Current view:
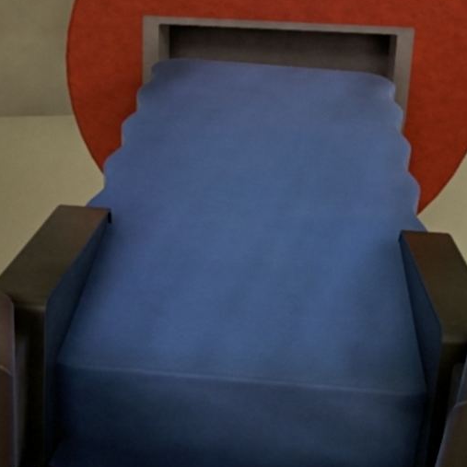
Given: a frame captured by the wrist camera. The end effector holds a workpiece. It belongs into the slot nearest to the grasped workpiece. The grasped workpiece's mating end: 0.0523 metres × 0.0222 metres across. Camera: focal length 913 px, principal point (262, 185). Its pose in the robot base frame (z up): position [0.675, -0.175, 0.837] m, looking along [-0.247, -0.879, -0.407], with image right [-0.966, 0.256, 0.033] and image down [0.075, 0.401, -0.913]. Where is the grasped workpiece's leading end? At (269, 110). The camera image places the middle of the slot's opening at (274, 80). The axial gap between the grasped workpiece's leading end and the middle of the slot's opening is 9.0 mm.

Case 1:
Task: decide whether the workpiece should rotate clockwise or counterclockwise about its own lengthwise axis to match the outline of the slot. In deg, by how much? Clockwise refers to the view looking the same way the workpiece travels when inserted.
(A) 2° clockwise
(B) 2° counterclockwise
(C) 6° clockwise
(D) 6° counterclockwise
B
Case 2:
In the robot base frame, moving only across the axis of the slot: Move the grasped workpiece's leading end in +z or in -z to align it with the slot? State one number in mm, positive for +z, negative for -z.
4.2
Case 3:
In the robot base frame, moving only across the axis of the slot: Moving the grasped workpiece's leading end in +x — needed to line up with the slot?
No
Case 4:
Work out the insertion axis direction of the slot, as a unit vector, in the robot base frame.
[-0.31, -0.95, 0.00]
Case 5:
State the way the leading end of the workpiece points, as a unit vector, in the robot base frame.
[-0.30, -0.95, 0.06]
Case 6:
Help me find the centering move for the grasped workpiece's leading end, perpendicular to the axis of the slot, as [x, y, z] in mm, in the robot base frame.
[-0.7, 0.2, 4.2]
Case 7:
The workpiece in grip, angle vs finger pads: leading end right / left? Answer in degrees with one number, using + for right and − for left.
1
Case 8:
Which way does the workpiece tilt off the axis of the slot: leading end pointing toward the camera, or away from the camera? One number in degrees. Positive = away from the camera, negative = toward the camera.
-3
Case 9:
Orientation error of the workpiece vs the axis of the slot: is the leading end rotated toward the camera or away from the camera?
Toward
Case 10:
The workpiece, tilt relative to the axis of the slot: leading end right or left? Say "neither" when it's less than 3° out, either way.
neither
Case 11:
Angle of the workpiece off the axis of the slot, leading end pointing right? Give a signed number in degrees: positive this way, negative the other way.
-1
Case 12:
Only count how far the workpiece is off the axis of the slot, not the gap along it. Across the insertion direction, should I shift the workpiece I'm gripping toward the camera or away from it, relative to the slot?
I should shift it toward the camera.
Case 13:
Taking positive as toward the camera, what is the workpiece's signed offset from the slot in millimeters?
-4.2 mm
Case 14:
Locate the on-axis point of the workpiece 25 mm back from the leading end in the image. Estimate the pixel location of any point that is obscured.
(263, 158)
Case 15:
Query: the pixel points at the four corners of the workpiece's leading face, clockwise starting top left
(170, 55), (375, 71), (363, 162), (168, 147)
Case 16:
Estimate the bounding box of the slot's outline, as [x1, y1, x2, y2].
[157, 23, 397, 136]
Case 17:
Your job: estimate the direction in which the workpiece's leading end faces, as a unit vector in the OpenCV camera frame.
[0.05, -0.46, 0.89]
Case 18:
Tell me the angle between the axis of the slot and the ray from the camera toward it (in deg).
18
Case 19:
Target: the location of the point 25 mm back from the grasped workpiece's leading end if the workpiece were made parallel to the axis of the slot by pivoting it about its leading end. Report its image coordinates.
(263, 151)
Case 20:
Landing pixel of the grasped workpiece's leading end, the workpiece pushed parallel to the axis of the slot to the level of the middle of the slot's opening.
(270, 97)
